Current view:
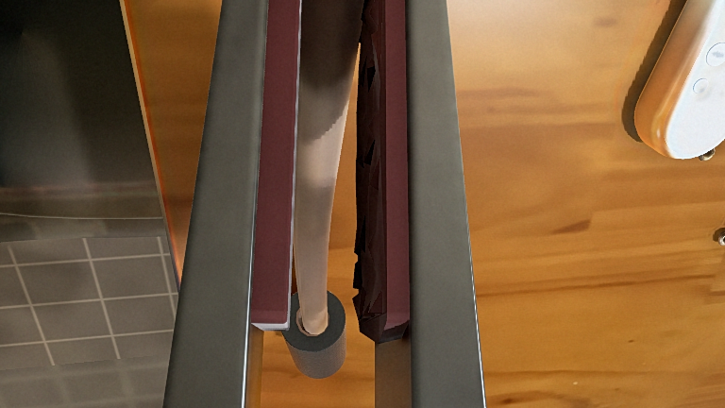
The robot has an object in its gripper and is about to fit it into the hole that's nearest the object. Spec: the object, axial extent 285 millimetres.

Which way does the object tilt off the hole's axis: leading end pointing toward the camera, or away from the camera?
Away
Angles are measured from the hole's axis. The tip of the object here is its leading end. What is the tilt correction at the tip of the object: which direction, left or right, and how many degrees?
Right, 2°
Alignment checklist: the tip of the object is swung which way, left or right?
left
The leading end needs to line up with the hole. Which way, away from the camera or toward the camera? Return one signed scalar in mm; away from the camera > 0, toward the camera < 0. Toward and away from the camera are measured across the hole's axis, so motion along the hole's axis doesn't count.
+8.9
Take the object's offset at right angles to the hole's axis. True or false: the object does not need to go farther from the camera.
False
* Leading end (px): [315, 322]
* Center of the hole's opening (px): [312, 318]
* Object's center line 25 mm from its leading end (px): [313, 301]
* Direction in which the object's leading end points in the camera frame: [-0.06, 0.45, 0.89]
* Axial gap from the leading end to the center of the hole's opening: 24.7 mm
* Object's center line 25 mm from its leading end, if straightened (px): [310, 299]
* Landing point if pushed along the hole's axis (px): [318, 340]
